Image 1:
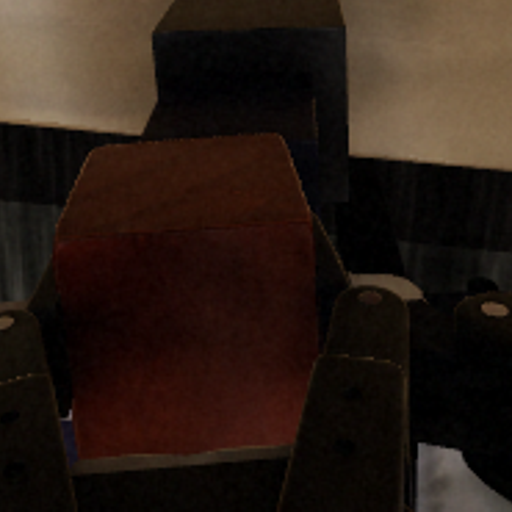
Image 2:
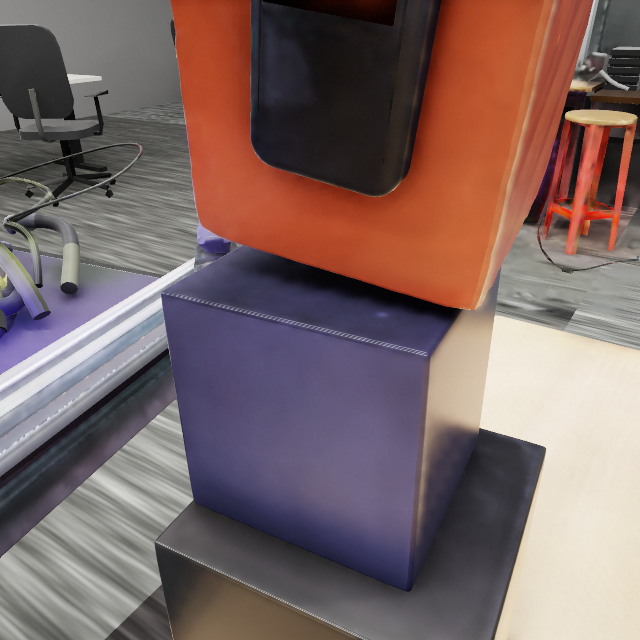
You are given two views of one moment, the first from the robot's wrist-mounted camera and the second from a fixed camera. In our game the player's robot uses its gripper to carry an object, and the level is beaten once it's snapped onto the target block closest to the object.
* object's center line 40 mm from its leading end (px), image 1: (193, 320)
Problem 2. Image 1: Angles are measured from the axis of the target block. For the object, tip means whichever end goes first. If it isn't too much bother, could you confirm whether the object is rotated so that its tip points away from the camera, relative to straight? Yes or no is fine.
Yes
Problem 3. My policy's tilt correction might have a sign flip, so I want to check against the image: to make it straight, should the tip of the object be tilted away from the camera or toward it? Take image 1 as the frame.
The tip should be tilted toward the camera.
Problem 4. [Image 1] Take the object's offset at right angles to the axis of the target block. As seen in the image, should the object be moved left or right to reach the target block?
Right
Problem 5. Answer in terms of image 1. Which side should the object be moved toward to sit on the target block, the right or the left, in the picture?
right
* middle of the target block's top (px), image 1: (230, 220)
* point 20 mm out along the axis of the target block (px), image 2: (345, 158)
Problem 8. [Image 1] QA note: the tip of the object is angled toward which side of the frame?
Left
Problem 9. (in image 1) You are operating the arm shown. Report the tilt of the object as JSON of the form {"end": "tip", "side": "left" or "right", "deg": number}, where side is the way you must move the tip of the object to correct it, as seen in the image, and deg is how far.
{"end": "tip", "side": "right", "deg": 7}
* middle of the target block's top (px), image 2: (345, 265)
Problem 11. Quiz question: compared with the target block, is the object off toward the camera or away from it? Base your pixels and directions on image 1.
Toward it
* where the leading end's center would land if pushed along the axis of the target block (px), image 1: (198, 208)
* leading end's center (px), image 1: (194, 228)
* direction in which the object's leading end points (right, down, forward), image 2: [-0.02, 0.78, 0.62]
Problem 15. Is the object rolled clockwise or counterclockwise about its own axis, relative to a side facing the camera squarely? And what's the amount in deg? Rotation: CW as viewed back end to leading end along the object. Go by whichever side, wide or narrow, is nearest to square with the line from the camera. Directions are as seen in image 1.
counterclockwise, 5°
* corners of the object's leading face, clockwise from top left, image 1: (91, 144), (281, 130), (293, 309), (111, 321)
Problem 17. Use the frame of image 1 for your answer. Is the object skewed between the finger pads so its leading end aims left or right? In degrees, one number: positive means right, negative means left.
0
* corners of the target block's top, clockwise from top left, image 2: (158, 290), (298, 213), (505, 244), (426, 354)
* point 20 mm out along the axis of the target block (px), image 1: (223, 267)
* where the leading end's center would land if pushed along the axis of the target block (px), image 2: (381, 253)
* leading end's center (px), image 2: (382, 209)
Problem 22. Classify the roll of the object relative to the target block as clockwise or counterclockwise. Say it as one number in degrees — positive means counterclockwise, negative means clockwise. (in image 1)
1
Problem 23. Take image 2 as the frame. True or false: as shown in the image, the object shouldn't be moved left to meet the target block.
False
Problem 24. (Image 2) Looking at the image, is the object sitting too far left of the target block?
No
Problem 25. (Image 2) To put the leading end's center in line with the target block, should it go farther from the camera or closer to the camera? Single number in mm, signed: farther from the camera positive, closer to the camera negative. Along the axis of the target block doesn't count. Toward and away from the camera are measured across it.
-6.4
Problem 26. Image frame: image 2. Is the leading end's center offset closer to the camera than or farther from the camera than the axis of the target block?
farther
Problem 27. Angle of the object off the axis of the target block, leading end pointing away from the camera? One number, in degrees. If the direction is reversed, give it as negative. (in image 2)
11
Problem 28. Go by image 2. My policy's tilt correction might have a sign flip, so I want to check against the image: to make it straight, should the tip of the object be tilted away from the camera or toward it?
The tip should be tilted toward the camera.
